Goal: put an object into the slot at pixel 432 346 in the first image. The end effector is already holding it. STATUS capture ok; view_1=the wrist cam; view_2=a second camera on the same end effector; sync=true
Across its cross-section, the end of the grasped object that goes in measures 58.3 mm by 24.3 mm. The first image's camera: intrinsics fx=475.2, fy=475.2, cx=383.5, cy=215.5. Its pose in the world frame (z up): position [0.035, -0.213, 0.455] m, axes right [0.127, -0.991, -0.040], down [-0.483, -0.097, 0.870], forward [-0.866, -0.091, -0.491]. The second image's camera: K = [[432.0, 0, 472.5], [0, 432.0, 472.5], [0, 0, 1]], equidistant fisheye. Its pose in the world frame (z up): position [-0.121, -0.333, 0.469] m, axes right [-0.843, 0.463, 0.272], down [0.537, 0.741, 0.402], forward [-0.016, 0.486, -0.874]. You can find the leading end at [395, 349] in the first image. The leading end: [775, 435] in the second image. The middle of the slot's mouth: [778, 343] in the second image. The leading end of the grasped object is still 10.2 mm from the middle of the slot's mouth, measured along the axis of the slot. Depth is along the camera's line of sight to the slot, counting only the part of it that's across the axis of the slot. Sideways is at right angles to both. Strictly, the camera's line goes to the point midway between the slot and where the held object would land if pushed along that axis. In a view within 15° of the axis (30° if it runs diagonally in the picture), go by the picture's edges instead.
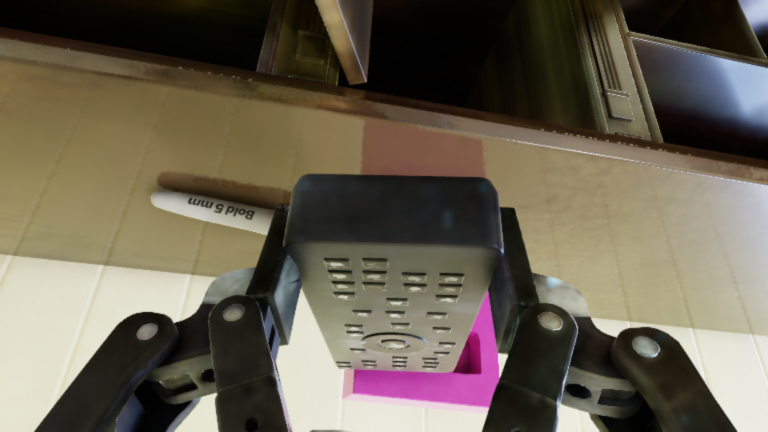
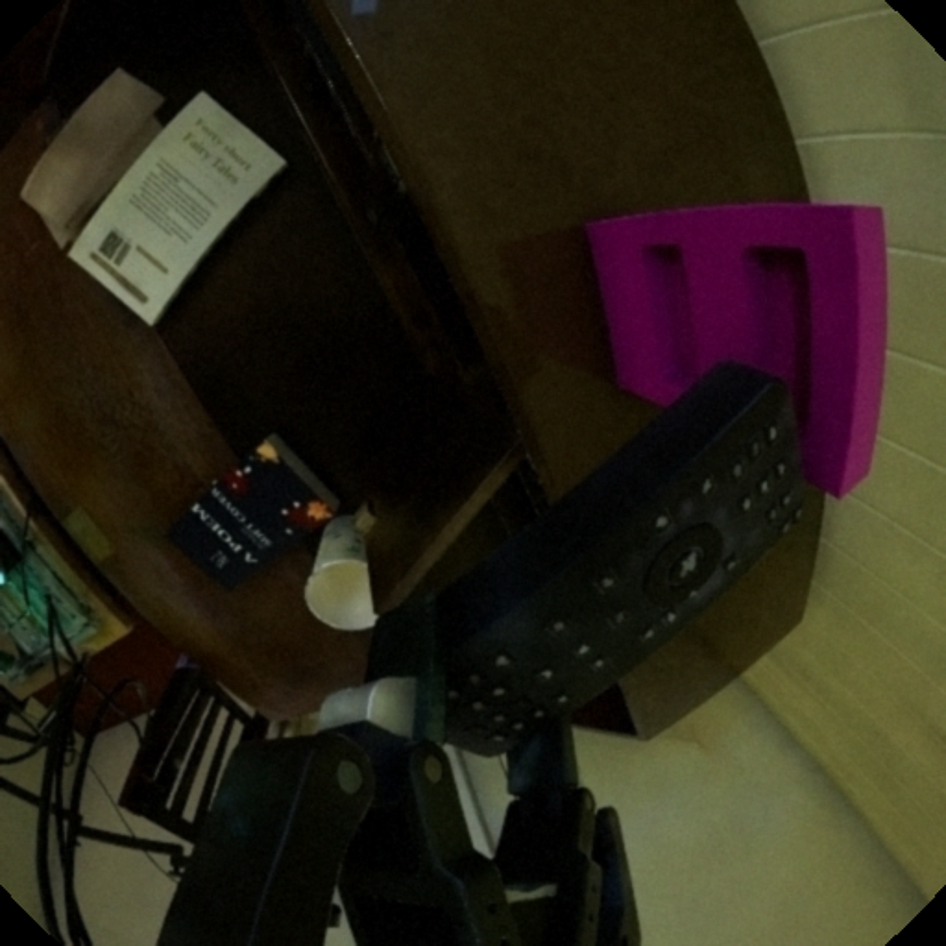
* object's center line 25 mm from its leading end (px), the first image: [395, 334]
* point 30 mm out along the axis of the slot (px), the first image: [457, 332]
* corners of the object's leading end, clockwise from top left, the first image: [344, 326], [448, 329], [449, 373], [340, 369]
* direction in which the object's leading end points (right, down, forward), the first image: [0.02, 0.52, 0.85]
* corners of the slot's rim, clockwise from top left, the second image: [739, 244], [806, 248], [806, 443], [750, 417]
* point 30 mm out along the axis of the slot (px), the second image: [715, 368]
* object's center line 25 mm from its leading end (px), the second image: [722, 488]
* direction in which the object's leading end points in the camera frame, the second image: [0.77, -0.63, -0.08]
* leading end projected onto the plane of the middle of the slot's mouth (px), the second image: [793, 424]
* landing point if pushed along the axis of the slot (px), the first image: [388, 353]
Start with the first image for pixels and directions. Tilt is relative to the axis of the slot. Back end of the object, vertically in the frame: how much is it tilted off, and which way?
12.7°, up
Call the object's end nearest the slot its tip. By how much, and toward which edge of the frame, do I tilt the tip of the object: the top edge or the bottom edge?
12.7° toward the top edge
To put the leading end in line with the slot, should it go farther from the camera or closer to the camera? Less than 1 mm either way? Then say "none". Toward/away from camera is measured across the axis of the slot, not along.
farther
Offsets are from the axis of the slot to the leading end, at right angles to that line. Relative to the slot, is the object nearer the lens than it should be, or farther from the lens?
Nearer
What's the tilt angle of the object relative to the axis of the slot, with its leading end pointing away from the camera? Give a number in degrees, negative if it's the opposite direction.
16.3
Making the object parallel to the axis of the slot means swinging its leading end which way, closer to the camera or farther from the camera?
closer
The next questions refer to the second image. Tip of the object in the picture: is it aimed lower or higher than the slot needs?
higher
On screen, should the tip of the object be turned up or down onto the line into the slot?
down
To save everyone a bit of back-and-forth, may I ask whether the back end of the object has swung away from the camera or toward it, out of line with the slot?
Away
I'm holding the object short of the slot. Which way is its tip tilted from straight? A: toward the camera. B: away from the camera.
A
